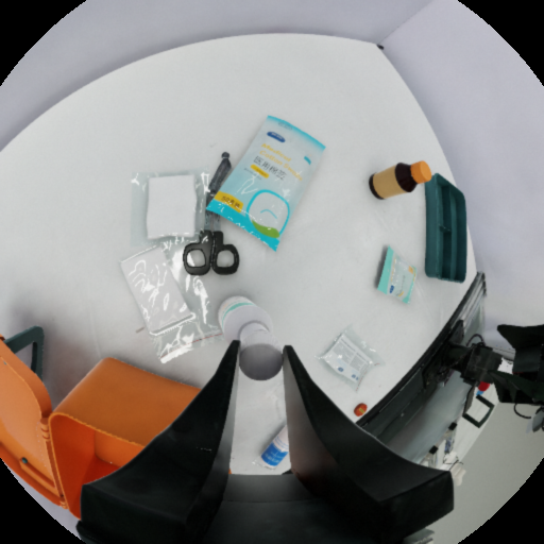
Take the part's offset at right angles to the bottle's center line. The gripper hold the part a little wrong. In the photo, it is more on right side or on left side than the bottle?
Left side
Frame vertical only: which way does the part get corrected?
Toward the bottom
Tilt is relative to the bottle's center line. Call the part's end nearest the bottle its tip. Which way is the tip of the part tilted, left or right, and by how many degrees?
Right, 15 degrees
